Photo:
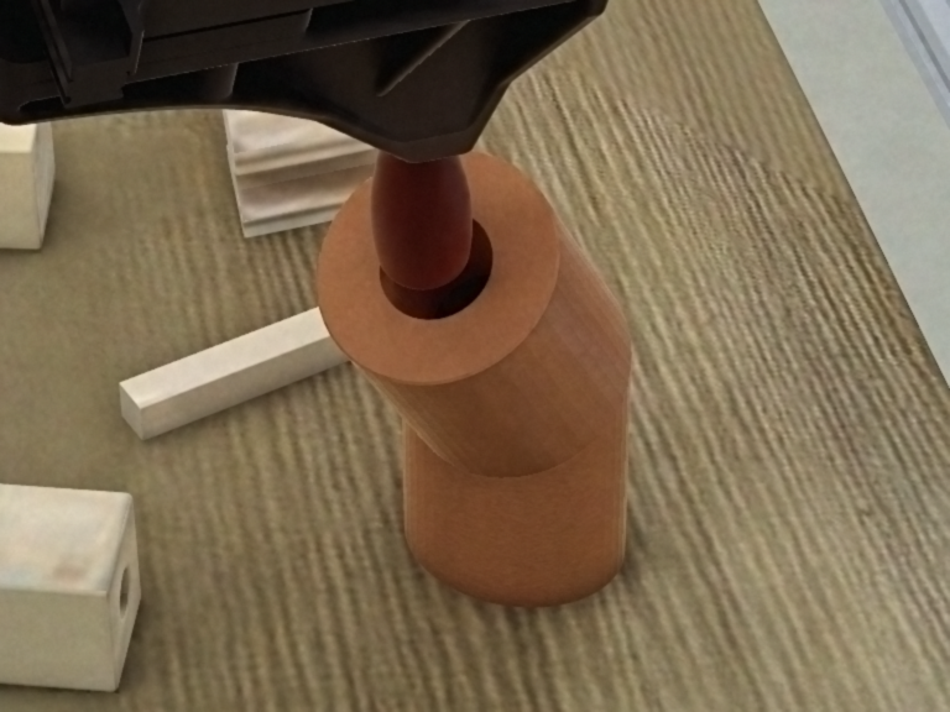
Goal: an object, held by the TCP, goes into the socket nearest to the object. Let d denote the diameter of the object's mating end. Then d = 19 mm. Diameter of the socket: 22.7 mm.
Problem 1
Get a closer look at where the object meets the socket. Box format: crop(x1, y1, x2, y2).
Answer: crop(310, 100, 560, 350)
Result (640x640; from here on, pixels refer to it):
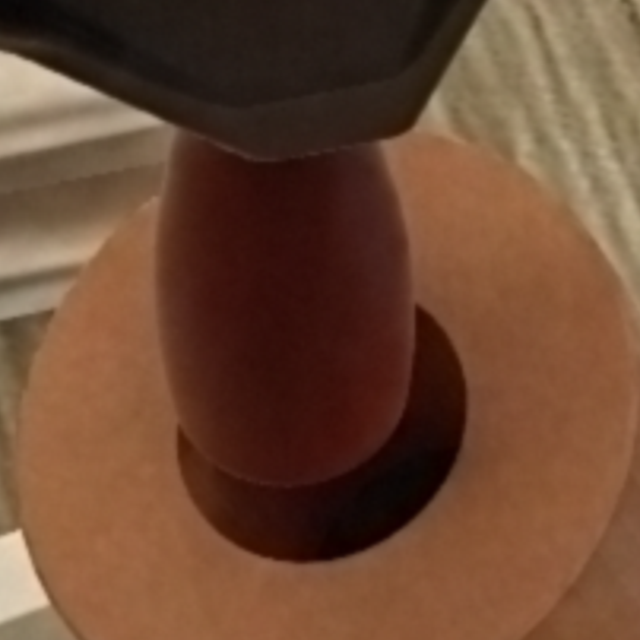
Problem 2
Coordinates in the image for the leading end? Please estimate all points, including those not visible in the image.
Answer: (289, 385)
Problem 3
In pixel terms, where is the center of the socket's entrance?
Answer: (321, 420)
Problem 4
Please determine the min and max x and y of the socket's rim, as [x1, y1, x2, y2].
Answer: [176, 280, 467, 562]
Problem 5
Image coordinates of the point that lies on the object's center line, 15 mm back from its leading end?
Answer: (284, 284)
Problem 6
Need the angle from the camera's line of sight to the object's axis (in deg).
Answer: 29
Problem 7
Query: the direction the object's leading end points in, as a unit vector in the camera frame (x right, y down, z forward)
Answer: [0.01, 0.46, 0.89]
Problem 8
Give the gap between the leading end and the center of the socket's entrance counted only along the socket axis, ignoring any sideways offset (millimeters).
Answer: 6.8
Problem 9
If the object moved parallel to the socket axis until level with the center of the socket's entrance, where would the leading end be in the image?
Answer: (316, 420)
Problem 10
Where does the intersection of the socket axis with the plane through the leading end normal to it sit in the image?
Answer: (293, 386)
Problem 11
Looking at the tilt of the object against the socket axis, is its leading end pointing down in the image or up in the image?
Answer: Down
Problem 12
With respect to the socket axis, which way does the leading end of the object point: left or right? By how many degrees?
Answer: 16° left
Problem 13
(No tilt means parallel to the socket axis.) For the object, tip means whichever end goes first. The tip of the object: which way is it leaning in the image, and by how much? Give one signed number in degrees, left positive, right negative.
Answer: 16°
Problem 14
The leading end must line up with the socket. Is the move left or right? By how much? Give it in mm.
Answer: 0.4 mm right
